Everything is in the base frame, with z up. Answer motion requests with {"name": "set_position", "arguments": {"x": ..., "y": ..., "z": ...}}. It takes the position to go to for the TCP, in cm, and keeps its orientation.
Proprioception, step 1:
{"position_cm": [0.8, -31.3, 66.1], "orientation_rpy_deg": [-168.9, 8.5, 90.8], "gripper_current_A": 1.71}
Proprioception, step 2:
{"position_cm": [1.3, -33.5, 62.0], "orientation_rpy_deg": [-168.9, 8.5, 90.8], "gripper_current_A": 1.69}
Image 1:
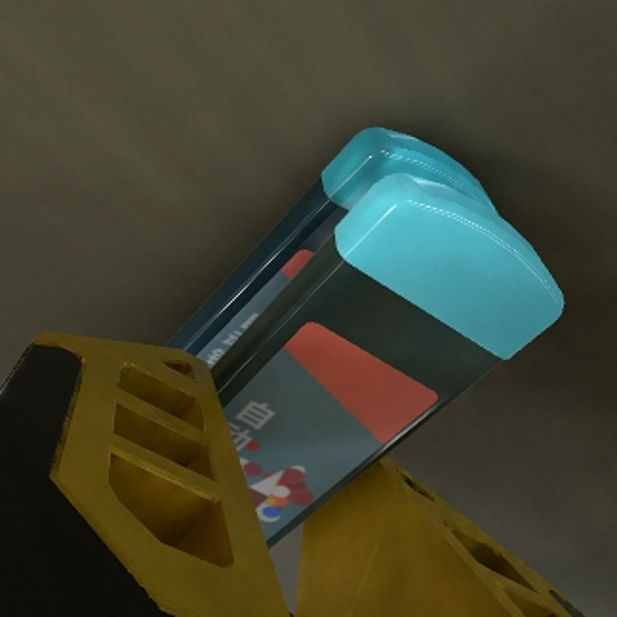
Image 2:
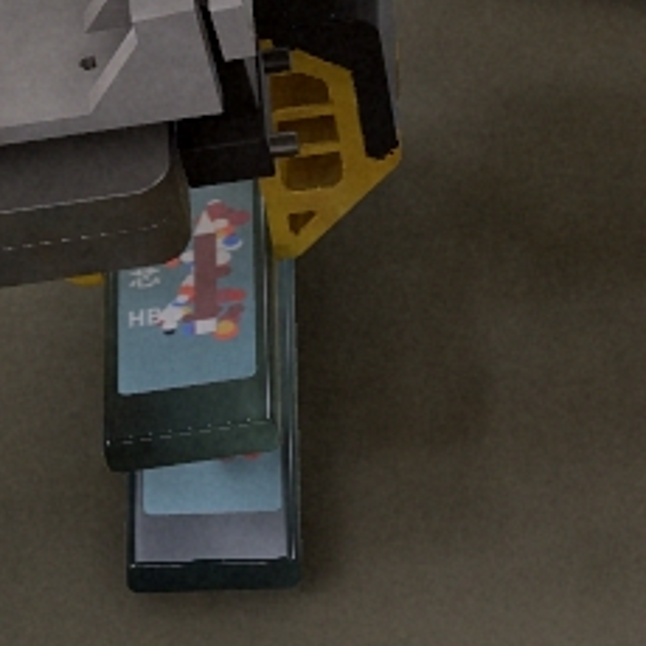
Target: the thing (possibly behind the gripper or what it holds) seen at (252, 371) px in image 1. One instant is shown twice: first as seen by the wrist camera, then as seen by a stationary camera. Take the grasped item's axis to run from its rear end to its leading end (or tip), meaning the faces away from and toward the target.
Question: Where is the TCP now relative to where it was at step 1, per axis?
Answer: [0.5, -2.2, -4.1]
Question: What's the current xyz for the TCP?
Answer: [1.3, -33.5, 62.0]
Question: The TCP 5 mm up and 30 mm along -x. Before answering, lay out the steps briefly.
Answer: Now at [1.3, -33.5, 62.0]
Move by [-3.0, 0.0, 0.5]
x: 1.3 - 3.0 = -1.7
y: -33.5 + 0.0 = -33.5
z: 62.0 + 0.5 = 62.5
So: {"name": "set_position", "arguments": {"x": -1.7, "y": -33.5, "z": 62.5}}
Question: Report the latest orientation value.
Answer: [-168.9, 8.5, 90.8]
